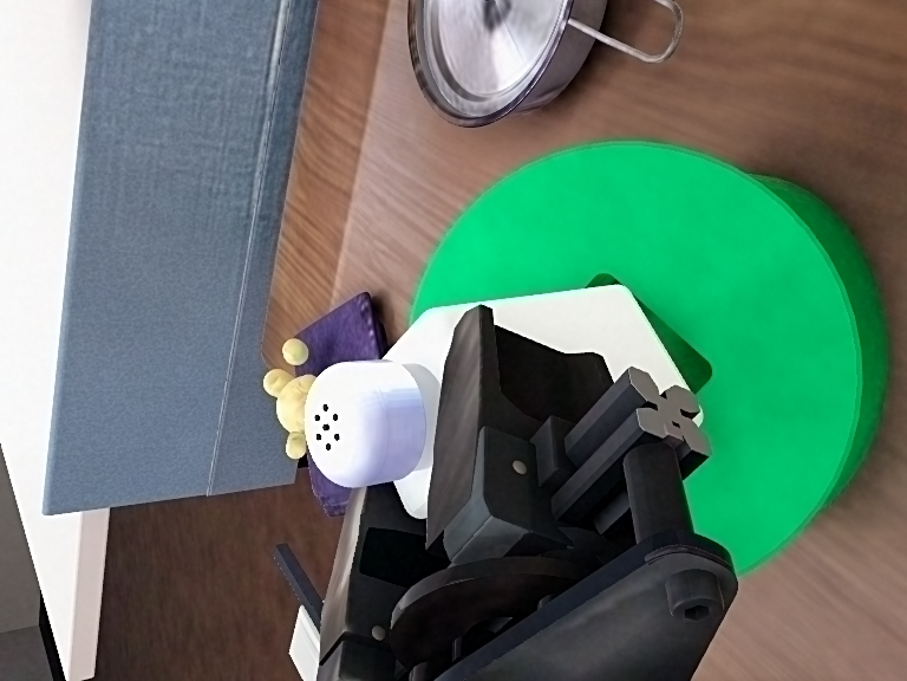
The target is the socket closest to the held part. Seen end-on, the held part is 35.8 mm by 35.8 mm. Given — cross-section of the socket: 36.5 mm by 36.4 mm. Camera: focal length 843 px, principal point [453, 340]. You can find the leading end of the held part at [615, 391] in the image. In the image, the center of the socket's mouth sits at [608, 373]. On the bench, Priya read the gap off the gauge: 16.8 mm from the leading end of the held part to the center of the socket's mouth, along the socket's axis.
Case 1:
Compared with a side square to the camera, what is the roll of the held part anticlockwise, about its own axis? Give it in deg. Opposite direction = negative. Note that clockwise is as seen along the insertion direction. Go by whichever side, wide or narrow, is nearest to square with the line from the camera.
+27
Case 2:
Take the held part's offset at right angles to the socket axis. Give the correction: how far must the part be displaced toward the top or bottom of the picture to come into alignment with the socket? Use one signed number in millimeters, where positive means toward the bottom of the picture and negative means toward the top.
-2.3 mm
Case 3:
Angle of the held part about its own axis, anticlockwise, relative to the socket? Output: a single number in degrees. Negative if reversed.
-11
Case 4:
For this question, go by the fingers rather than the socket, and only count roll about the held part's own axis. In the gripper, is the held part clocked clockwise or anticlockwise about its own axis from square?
clockwise
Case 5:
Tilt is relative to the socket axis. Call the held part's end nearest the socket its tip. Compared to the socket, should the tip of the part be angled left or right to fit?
Left.
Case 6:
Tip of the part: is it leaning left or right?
Right.
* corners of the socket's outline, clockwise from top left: [602, 267], [718, 370], [614, 478], [509, 375]
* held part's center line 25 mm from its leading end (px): [538, 400]
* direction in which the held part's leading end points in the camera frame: [0.75, -0.04, 0.66]
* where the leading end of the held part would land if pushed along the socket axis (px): [631, 383]
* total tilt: 25 deg
